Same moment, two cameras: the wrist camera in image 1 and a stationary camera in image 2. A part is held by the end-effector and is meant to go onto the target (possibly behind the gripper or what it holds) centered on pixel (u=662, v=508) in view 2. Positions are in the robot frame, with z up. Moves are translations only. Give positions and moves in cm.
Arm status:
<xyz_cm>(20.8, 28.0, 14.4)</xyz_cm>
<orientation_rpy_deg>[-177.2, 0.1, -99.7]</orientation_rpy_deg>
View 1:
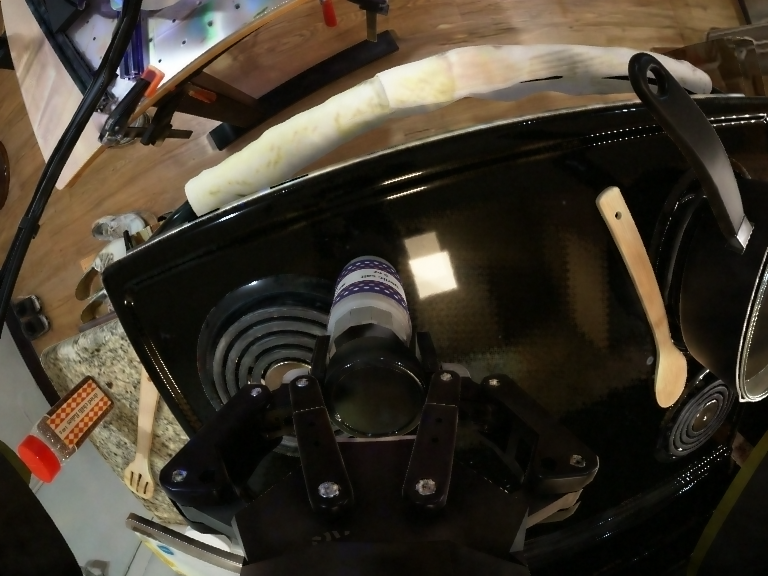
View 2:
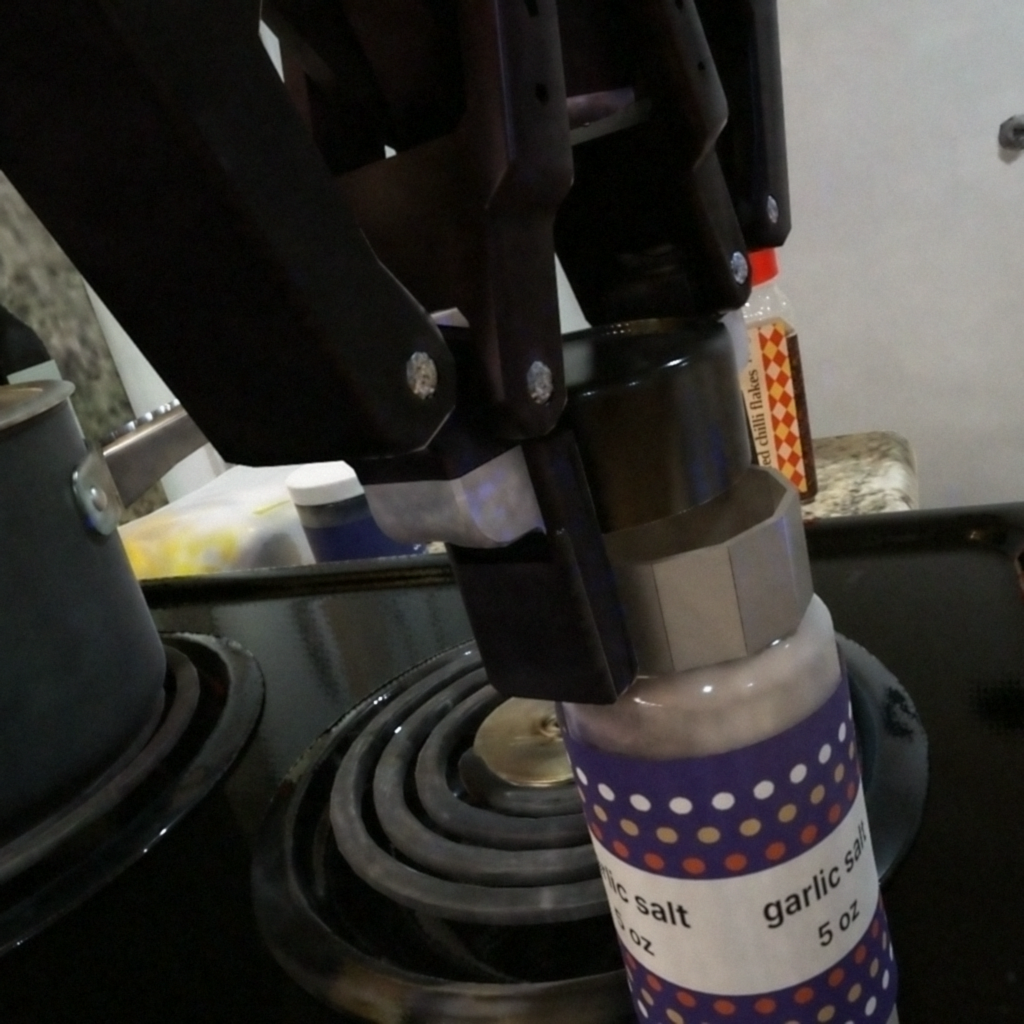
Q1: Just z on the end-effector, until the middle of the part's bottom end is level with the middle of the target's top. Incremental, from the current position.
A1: (0.0, 0.0, -0.5)
